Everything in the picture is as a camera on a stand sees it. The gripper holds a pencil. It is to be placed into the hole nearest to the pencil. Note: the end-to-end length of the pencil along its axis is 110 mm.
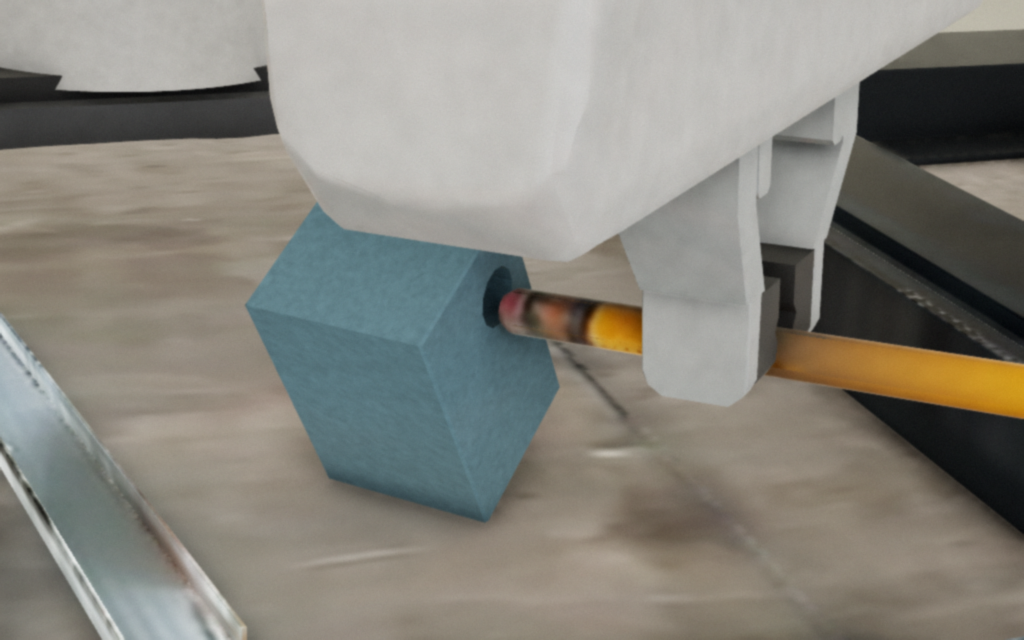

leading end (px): (506, 309)
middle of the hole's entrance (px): (497, 297)
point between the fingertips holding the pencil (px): (733, 370)
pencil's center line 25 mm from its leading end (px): (634, 329)
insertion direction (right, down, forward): [-0.89, -0.20, 0.42]
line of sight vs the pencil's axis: 63°
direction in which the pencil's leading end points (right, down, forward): [-0.88, -0.14, 0.45]
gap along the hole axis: 0.5 mm
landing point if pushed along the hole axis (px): (503, 308)
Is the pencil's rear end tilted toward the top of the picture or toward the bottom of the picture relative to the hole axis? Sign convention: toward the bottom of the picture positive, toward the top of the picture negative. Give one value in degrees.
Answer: -3
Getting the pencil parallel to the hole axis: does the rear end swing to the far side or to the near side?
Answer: far side
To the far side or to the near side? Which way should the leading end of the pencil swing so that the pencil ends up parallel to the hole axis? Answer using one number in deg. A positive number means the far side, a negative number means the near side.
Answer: -2
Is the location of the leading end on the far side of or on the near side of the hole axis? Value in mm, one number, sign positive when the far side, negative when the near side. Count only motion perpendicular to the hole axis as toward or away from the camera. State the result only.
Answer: 3.5
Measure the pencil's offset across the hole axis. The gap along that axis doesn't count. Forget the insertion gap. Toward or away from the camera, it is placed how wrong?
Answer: Too far away from the camera
